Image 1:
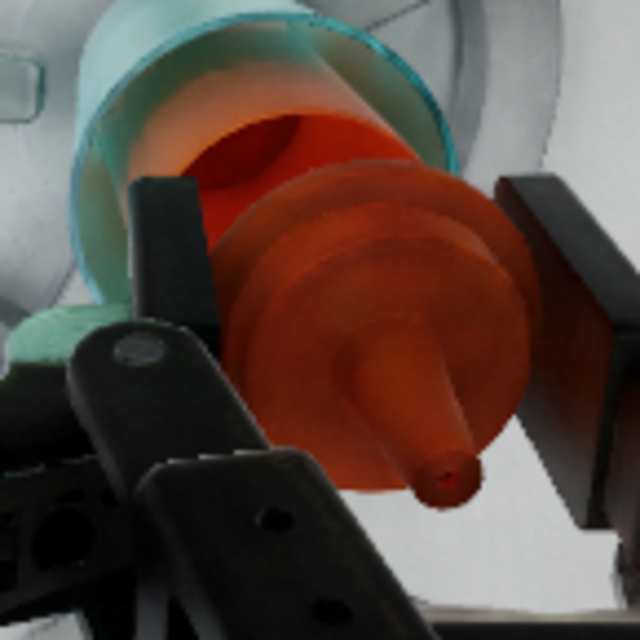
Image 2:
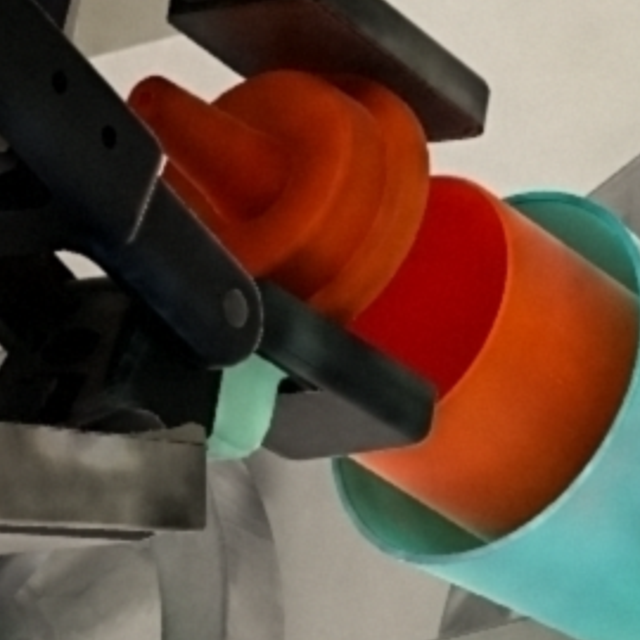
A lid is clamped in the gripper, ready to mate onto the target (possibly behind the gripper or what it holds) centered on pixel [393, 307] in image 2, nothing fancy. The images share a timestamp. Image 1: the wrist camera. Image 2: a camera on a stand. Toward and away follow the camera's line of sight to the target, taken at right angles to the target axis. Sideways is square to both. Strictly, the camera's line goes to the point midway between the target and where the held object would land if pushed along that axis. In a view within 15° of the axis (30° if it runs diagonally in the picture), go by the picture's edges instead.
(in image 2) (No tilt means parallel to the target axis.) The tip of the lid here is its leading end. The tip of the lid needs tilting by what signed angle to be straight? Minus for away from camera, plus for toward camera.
+3°
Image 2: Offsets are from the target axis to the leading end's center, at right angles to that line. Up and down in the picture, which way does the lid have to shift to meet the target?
Down
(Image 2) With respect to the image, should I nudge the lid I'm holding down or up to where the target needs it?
down
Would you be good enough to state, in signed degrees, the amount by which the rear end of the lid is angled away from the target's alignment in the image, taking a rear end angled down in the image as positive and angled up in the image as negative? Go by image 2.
-4°
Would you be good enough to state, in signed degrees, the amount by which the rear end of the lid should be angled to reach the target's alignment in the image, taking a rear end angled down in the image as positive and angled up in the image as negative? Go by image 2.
+4°
